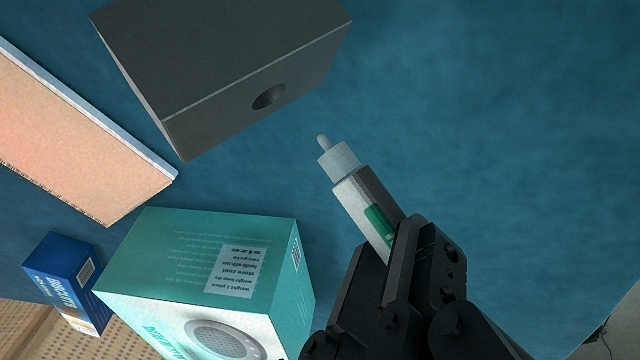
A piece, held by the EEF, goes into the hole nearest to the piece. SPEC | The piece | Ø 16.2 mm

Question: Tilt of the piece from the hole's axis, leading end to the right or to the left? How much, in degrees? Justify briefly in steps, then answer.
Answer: Leading end at (318, 134)
30 mm back along its center line: (367, 201)
If it were straight, that would be at (366, 201)
The difference has a component of 0.5 px to the right
At about 2.77 px/mm, that's 0.5 / 2.77 = 0.2 mm
Its tail end leans asin(0.2 / 30) = 0° that way
So: 0°
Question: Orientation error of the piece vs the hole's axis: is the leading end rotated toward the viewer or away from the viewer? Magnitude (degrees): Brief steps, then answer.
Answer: If it were straight, the piece would be seen about 80° from end-on
It's seen about 80° from end-on
Its tail end leans 80 - 80 = 0°
So: 0°
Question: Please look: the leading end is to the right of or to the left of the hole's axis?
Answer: right
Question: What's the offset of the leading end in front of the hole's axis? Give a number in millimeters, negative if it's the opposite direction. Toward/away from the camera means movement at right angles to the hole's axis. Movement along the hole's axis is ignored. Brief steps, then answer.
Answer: Leading end at (318, 134), hole at (269, 97)
Gap along the axis ≈ 28.5 mm
Pushed straight in, it lands at (274, 73)
Its miss has a component of 15.9 px toward the viewer
Scale that way ≈ 0.9 px/mm
Offset = 15.9 / 0.9 = 17.7 mm
So: 17.7
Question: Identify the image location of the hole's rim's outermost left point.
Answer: (252, 109)
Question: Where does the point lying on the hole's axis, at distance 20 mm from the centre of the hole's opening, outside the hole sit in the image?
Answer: (296, 135)
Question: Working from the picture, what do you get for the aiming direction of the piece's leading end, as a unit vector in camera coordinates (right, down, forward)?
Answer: [-0.58, -0.81, 0.07]
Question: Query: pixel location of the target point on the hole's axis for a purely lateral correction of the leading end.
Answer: (308, 151)
